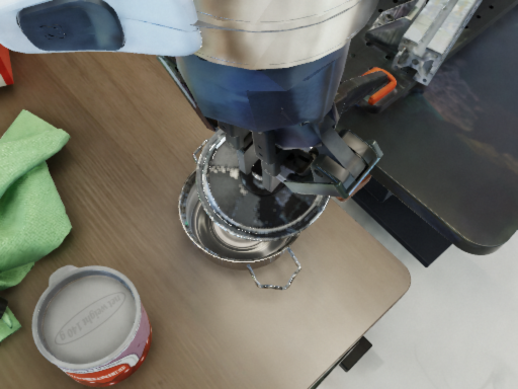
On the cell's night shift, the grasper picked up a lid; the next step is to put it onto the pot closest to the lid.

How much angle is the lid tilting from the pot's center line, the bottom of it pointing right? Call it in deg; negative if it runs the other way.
6
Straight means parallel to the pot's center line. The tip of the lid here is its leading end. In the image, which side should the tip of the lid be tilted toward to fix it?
Left
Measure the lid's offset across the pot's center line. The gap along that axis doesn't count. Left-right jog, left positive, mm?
14.2 mm
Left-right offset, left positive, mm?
-14.2 mm
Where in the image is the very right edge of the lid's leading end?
(334, 177)
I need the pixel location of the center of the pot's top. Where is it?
(243, 203)
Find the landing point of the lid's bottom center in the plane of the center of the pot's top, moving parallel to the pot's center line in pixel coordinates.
(261, 200)
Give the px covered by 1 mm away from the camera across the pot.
1.1
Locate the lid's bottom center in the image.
(264, 174)
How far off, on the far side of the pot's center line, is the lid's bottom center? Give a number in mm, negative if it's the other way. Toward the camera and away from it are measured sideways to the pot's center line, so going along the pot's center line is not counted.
3.5
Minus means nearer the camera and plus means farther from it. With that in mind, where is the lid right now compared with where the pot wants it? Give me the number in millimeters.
+3.5 mm
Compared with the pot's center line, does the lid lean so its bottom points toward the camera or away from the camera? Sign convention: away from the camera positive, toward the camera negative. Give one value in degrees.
12
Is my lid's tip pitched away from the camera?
Yes.
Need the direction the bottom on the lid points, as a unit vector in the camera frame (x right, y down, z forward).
[0.07, 0.34, 0.94]
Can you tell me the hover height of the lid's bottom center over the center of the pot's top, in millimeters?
36.3 mm
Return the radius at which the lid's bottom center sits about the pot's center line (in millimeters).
14.6 mm
